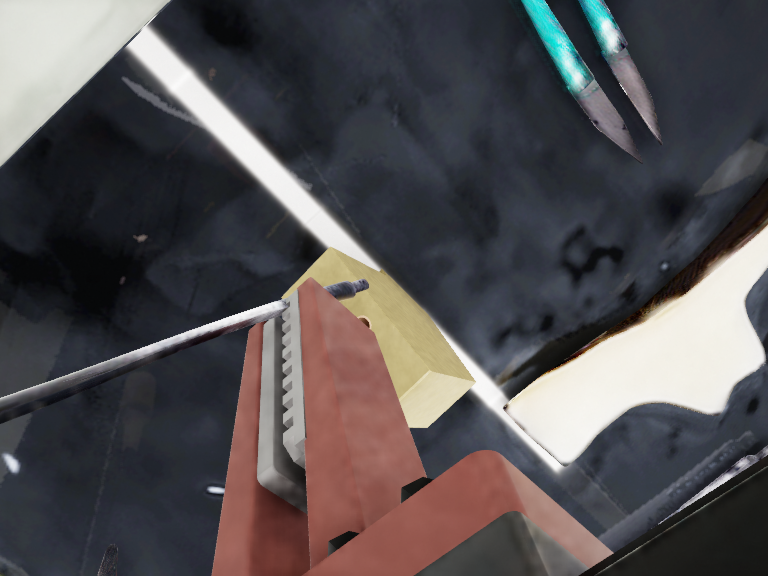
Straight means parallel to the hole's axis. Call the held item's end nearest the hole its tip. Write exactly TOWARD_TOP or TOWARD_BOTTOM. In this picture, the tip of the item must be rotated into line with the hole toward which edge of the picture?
TOWARD_BOTTOM
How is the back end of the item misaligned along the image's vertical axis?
Tilted down
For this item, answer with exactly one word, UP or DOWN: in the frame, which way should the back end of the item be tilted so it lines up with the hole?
UP
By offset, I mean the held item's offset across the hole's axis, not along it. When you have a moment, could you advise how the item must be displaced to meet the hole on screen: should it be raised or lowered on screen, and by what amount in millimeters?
Lowered, 11 mm
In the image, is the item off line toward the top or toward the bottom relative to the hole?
Toward the top
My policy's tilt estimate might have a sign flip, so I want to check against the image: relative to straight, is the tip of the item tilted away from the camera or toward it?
The tip is tilted away from the camera.
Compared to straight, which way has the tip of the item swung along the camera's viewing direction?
Away from the camera
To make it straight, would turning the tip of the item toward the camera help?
Yes
